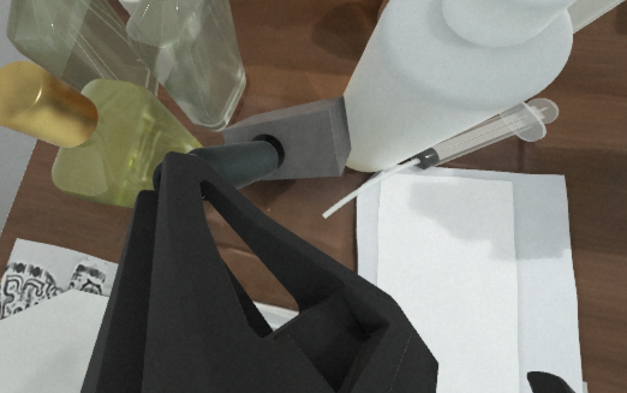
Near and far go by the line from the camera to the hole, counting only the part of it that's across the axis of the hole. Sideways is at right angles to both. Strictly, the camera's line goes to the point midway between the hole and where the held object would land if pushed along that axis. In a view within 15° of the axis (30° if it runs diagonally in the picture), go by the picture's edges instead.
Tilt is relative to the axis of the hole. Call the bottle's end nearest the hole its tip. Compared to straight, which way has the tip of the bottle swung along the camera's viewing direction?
Away from the camera

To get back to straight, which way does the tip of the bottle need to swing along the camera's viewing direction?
Toward the camera

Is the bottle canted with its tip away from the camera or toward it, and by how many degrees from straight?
Tip away from the camera, 9°

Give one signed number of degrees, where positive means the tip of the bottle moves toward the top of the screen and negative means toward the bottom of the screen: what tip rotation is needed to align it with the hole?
11

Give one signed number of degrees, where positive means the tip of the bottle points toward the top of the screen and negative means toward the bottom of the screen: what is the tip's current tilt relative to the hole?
-11

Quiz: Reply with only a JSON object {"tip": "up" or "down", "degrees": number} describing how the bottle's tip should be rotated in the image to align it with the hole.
{"tip": "up", "degrees": 11}

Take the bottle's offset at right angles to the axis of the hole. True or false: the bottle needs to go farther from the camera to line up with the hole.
False
